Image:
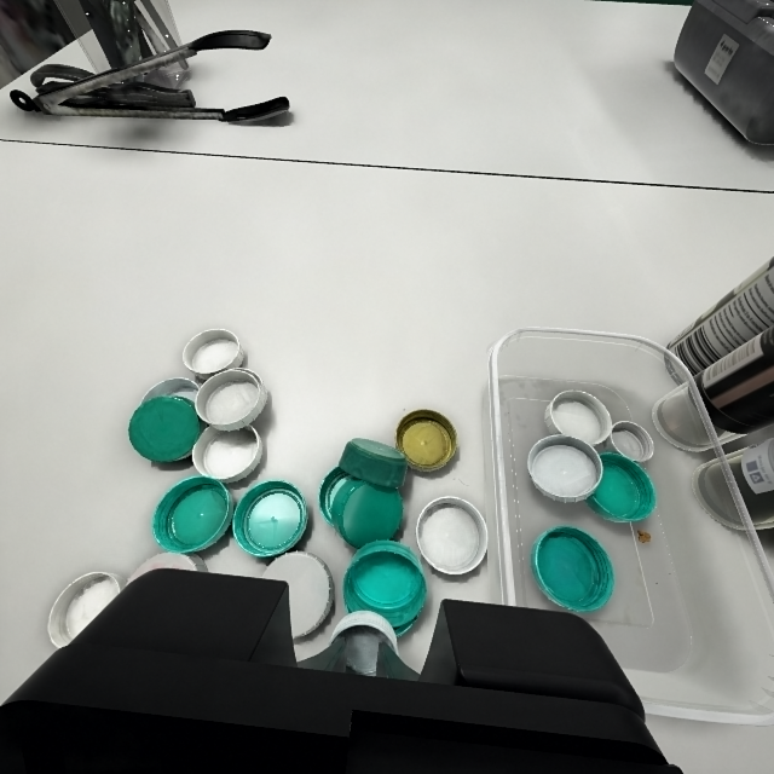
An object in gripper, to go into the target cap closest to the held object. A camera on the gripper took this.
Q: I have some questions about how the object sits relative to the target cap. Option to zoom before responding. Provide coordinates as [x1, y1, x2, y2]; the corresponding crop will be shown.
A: [230, 500, 460, 730]
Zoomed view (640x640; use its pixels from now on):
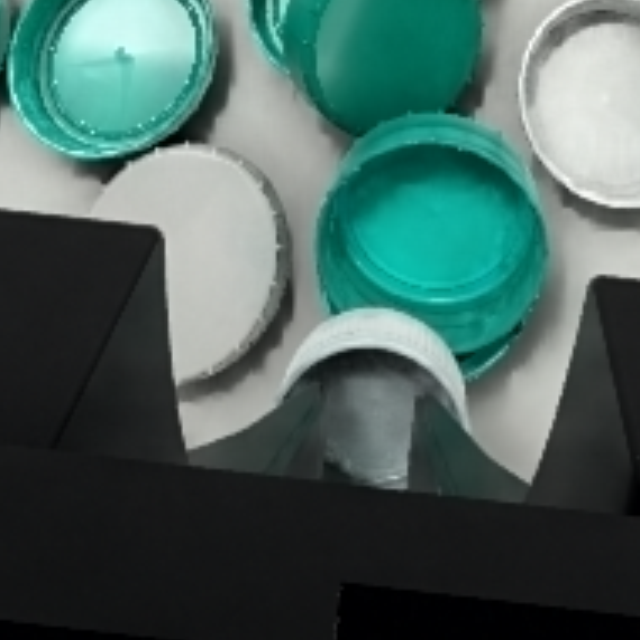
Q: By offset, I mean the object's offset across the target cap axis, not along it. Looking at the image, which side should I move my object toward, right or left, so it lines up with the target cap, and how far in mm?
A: Right, 6 mm
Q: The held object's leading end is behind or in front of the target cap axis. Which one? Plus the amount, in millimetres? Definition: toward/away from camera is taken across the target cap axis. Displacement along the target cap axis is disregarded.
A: behind, 2 mm
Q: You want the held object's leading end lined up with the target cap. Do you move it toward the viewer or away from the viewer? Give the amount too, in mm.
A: toward, 2 mm
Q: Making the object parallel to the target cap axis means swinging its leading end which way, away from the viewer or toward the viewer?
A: toward
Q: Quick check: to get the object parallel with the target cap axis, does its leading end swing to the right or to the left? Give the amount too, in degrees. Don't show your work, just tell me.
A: 0 degrees
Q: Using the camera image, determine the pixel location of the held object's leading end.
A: (375, 391)
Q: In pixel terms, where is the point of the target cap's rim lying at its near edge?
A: (443, 146)
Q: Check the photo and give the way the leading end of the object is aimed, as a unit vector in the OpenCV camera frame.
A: [0.04, 0.02, 1.00]
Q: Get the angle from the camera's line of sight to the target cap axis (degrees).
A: 38 degrees
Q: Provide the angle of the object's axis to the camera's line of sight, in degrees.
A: 36 degrees
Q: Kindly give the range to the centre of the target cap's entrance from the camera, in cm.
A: 19.1 cm
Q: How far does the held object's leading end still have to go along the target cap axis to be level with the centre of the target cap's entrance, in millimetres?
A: 27 mm
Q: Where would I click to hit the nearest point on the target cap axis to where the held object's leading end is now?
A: (417, 383)
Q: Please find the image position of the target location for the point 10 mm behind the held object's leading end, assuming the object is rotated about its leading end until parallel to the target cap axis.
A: (366, 454)
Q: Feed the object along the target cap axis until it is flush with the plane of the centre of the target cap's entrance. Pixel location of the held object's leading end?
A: (394, 258)
